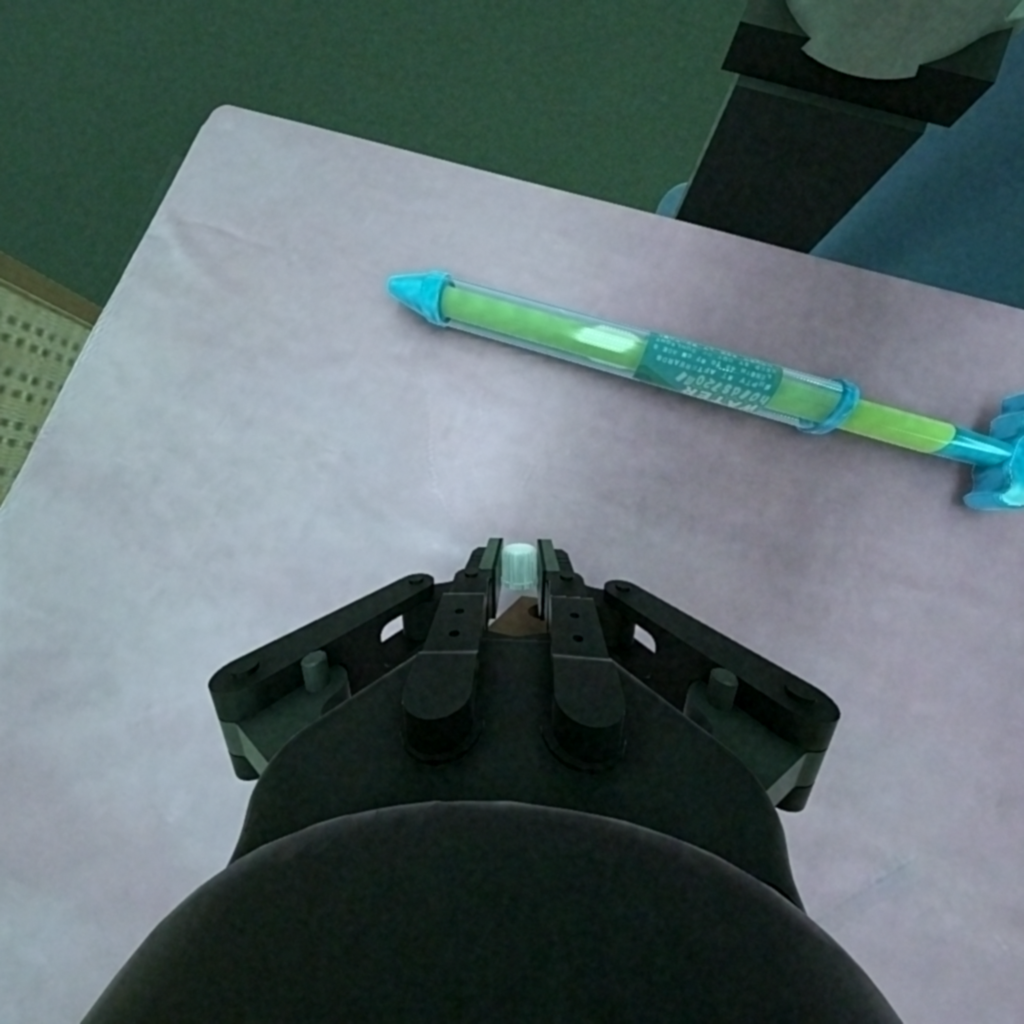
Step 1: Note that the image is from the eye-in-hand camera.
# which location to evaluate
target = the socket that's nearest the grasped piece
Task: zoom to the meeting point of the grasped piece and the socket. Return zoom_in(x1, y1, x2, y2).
zoom_in(480, 510, 610, 640)
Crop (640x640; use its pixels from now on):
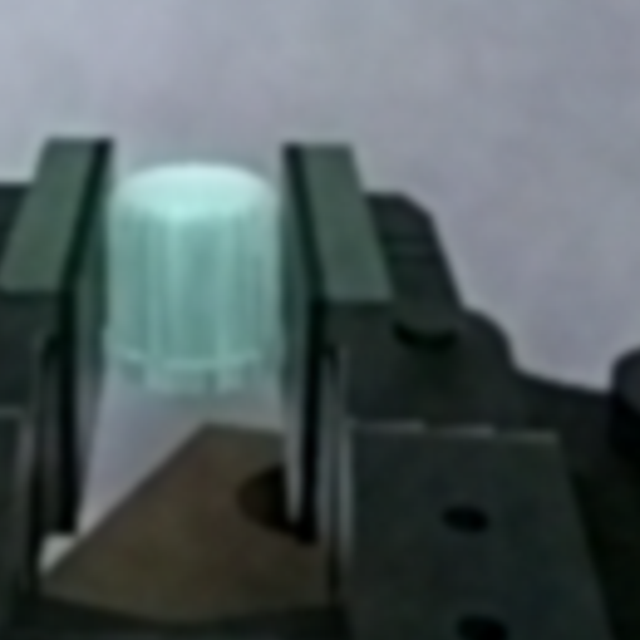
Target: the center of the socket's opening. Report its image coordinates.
(327, 496)
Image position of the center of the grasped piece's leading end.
(194, 356)
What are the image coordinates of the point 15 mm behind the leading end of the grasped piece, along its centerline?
(192, 205)
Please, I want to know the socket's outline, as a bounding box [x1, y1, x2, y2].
[233, 458, 421, 539]
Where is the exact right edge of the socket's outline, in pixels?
(421, 494)
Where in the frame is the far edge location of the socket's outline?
(322, 458)
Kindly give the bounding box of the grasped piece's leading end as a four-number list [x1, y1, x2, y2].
[103, 320, 286, 395]
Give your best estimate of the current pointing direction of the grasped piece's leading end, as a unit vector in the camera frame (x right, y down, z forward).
[0.02, 0.98, 0.18]
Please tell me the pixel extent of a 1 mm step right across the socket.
10.2
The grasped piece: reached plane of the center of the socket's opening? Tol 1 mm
No
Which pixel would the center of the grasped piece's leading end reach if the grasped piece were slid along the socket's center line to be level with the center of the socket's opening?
(202, 513)
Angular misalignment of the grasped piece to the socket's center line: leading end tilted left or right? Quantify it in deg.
Left, 2°
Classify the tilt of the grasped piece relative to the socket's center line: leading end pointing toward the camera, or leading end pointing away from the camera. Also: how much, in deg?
Away, 4°
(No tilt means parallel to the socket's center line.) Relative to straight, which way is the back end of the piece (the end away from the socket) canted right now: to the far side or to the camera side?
Camera side
